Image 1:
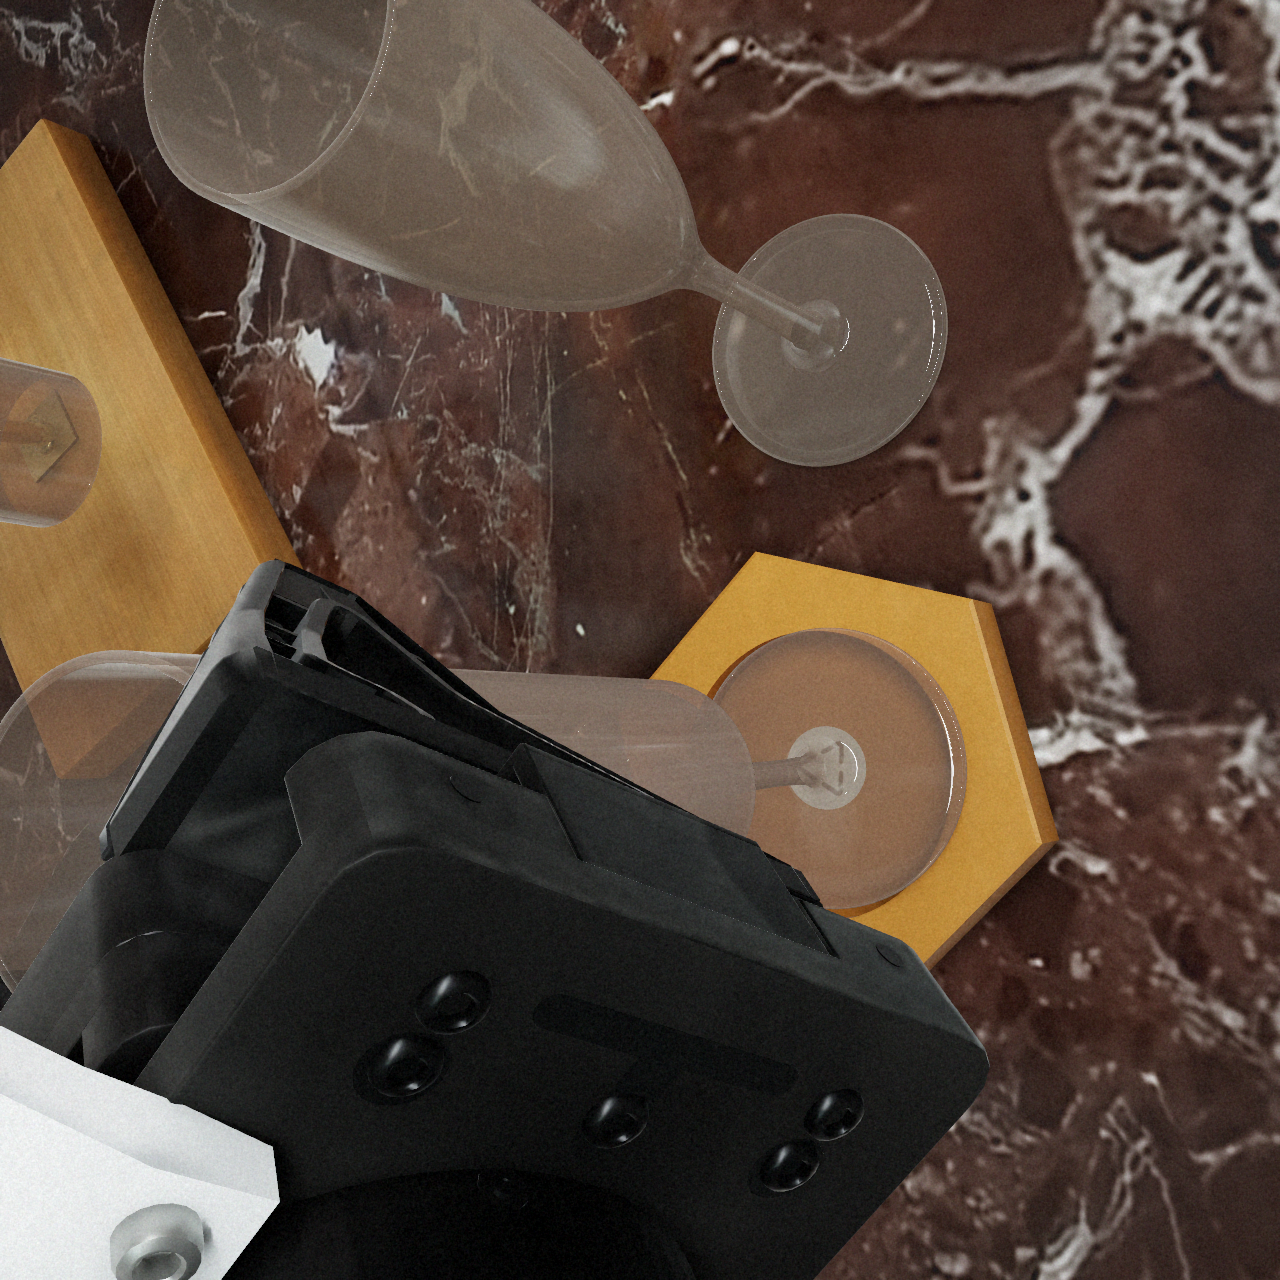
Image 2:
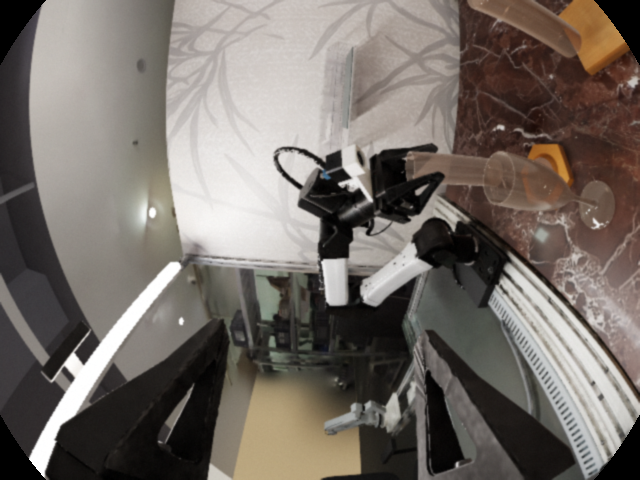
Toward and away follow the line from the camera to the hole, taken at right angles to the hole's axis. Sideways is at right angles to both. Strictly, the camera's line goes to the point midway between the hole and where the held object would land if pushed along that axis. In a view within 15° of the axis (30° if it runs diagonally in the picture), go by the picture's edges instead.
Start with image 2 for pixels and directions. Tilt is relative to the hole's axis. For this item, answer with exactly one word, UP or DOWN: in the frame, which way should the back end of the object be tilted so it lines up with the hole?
UP
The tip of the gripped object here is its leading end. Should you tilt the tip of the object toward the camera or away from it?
away
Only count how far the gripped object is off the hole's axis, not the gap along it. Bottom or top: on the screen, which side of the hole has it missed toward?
bottom
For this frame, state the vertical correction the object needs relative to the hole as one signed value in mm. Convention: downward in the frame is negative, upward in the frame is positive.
+7 mm
